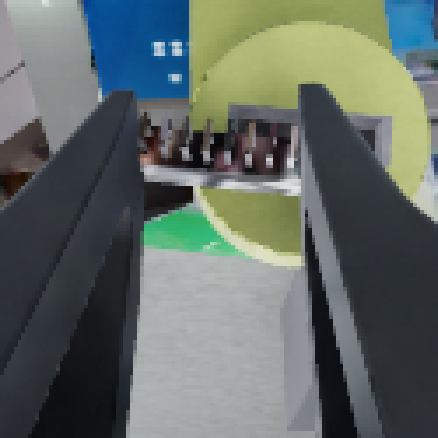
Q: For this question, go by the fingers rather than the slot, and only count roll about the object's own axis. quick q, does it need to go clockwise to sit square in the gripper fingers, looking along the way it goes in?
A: no
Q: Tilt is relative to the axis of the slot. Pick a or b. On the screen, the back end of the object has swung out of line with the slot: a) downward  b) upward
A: b
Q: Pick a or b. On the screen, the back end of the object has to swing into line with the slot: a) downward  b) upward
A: a
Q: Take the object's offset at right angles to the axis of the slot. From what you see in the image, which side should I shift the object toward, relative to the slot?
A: The right
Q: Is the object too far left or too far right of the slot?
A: left
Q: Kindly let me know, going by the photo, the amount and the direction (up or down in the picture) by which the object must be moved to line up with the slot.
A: Up, 9.8 mm
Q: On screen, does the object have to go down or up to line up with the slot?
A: Up
